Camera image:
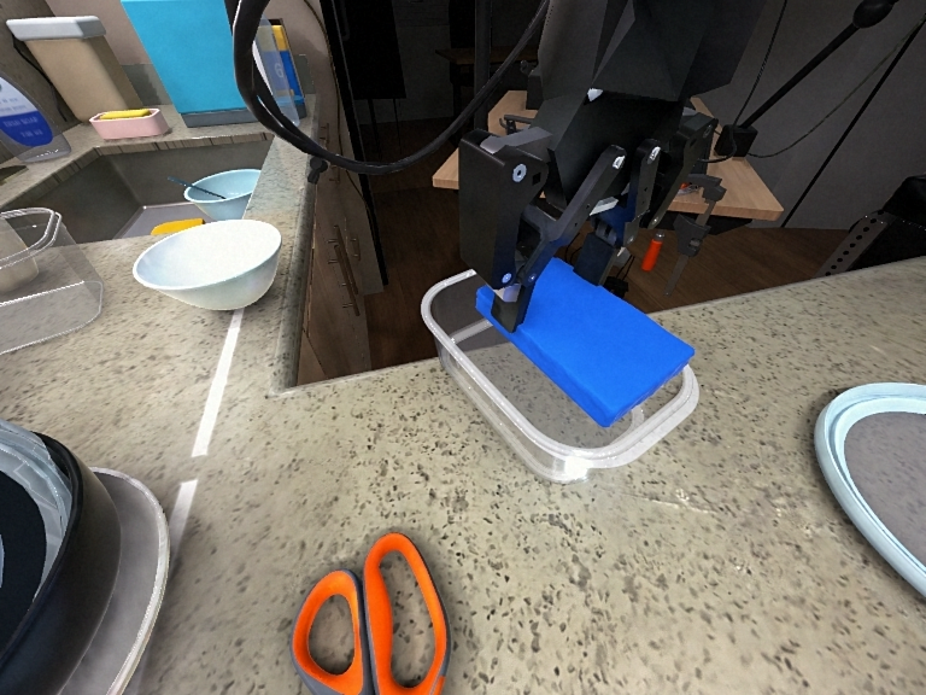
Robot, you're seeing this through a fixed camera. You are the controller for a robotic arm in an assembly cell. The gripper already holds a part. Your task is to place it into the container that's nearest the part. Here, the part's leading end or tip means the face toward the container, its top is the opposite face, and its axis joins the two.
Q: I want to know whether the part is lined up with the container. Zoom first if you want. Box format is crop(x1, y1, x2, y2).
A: crop(376, 145, 926, 695)
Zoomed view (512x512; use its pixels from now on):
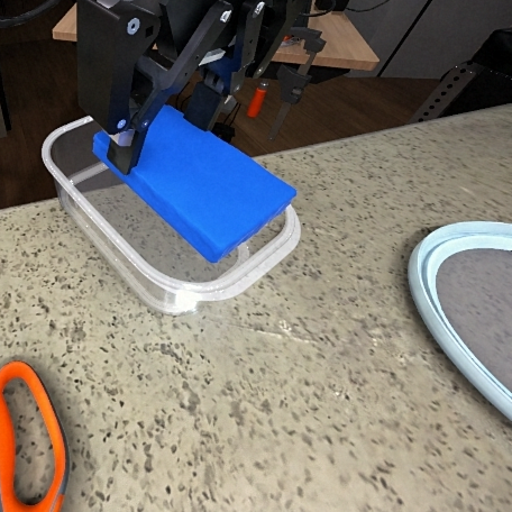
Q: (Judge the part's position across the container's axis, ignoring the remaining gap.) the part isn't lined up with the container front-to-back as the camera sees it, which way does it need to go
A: back, away from the camera
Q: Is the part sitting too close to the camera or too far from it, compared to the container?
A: Too close
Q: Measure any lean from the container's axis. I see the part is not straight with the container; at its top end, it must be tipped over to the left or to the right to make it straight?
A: It must be tipped to the left.
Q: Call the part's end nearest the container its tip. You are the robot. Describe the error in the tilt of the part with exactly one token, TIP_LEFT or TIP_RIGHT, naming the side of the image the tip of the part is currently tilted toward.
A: TIP_LEFT
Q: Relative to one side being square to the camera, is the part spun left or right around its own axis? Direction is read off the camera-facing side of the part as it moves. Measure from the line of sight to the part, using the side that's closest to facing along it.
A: Left
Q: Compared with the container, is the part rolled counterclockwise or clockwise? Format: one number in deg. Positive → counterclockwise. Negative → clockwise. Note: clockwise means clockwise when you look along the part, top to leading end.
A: 0
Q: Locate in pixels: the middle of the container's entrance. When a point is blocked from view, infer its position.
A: (155,172)
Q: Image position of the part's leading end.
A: (181,178)
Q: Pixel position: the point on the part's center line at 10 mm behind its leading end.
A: (185,167)
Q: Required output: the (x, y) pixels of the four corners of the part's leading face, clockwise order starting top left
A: (89,151), (162,120), (289,209), (211,267)
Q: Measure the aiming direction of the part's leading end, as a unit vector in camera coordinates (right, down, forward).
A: [-0.02, 0.68, 0.73]
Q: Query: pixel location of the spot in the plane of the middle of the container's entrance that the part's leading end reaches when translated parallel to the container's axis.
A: (177,193)
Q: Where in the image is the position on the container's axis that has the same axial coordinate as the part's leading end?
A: (158,157)
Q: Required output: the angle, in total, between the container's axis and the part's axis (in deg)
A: 2
